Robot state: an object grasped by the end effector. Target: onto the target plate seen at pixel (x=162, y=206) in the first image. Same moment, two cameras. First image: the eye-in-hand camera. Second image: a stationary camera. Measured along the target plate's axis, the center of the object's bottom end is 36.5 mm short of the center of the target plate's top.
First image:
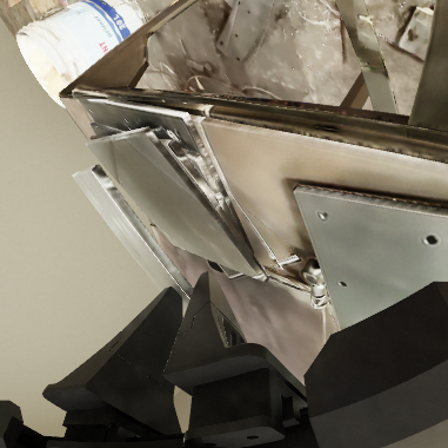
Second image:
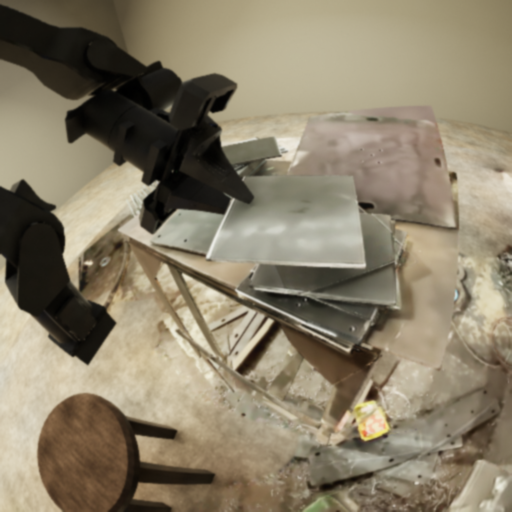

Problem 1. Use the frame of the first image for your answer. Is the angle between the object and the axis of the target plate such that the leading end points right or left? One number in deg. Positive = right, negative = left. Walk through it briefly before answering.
Leading end at (147, 253)
10 mm back along its center line: (134, 264)
If it were straight, that would be at (135, 265)
The difference has a component of 2.0 px left
At about 1.69 px/mm, that's 2.0 / 1.69 = 1.2 mm
Its tail end leans asin(1.2 / 10) = 7° that way, so its leading end points right
So: +7
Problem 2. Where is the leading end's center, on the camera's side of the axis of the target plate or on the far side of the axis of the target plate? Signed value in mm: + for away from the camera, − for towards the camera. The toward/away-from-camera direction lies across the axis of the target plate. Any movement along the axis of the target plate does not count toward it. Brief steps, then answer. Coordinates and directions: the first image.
The first image: leading end at (147, 253), target plate at (162, 206)
The second image: leading end at (290, 213), target plate at (330, 245)
Let g be the gap along the axis, d the offset away from the first image's camera, and s the offset to the right in the first image
s ≈ 14.2 mm
In the first image it looks 27.0 mm out along the axis: 0.97 g + 0.25 d - 0.01 s = 27.0
In the second image it looks -35.1 mm across the axis (right is positive): 0.96 d - 0.29 s = -35.1
Solving: g = 36.3 mm, d = -32.3 mm
So: -32.3
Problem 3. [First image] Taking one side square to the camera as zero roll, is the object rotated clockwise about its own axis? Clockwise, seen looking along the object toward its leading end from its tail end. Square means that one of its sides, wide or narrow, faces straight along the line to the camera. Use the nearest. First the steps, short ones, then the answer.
Across its leading end, its midline runs from (83, 169) to (202, 321)
Square to the camera, that would run from (83, 174) to (214, 329)
So it's rolled about 19° clockwise
So: Yes
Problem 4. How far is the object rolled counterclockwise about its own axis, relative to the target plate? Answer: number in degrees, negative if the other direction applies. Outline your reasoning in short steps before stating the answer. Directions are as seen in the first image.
Across its leading end, its midline runs from (83, 169) to (202, 321)
Matched to the target plate, that would run from (85, 169) to (197, 317)
So it's rolled about 7° counterclockwise
So: +7
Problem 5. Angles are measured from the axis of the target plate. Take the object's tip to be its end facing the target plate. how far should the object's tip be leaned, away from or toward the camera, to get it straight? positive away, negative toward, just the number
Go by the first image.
+2°
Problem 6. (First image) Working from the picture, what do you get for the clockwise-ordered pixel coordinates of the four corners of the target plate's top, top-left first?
(84, 143), (144, 129), (264, 282), (172, 245)
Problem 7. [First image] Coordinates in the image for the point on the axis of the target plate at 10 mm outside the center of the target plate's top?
(153, 215)
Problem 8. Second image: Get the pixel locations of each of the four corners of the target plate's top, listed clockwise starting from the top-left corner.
(285, 209), (390, 214), (397, 303), (248, 286)
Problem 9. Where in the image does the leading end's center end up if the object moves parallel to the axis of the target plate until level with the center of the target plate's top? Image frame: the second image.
(295, 243)
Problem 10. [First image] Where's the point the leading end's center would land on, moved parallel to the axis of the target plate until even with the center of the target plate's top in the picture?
(187, 210)
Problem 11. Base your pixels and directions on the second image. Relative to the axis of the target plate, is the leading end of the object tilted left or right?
Left
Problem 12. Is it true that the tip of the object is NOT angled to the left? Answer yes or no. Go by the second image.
no
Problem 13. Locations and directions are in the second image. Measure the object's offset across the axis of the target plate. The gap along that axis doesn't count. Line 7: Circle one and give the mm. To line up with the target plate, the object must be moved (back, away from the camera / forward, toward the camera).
Forward, toward the camera, 7.2 mm
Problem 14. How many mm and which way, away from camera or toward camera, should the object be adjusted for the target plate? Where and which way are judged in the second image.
7.2 mm toward the camera.
